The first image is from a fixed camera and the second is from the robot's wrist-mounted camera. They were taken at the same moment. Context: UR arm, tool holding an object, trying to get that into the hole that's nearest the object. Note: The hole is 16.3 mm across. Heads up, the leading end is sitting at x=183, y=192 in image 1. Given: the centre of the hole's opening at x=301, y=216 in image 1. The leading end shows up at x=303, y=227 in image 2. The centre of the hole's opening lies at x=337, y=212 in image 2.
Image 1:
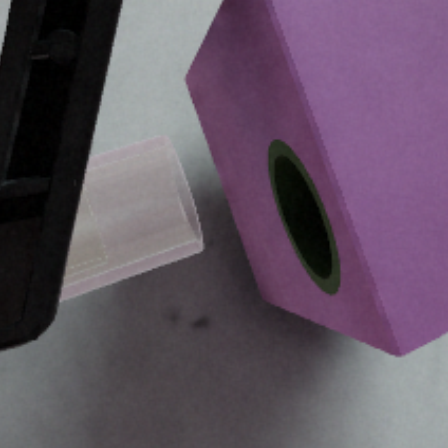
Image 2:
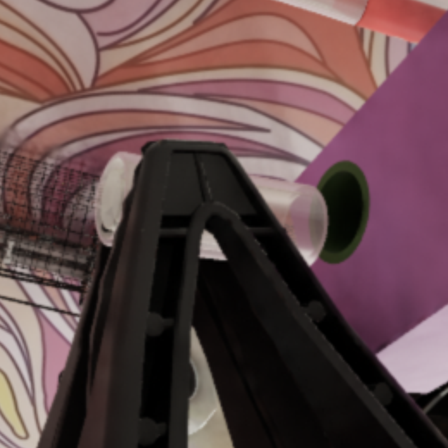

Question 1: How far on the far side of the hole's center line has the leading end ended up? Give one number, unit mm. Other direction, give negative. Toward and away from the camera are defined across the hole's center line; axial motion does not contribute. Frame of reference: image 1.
3.7
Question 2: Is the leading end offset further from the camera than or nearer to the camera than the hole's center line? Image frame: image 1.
Further
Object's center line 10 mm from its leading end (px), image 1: x=101, y=219
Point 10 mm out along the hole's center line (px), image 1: x=225, y=247
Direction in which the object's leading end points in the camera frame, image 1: [0.89, -0.28, 0.35]
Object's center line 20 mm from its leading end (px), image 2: x=203, y=212
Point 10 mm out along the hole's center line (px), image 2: x=294, y=204
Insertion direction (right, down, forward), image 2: [0.89, 0.16, 0.43]
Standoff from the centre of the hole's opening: 12.0 mm
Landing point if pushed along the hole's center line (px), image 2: x=358, y=236
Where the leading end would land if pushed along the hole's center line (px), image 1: x=272, y=160
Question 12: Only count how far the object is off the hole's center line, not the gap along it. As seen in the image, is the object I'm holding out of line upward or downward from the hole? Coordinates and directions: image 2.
downward
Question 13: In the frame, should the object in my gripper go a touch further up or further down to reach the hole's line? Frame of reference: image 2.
up
